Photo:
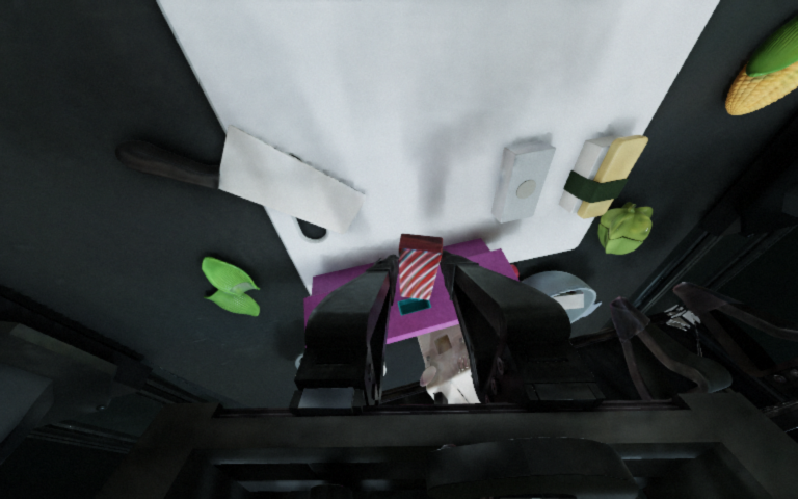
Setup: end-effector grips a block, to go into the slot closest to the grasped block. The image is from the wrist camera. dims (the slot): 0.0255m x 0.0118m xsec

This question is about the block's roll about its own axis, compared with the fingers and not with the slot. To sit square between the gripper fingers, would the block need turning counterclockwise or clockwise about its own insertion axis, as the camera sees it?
Counterclockwise
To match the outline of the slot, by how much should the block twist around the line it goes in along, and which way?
Anticlockwise, 22°.
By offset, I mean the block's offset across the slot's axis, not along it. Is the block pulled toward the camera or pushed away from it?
pushed
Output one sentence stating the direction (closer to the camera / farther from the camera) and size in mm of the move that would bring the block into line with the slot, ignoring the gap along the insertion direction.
Move it 5.1 mm closer to the camera.
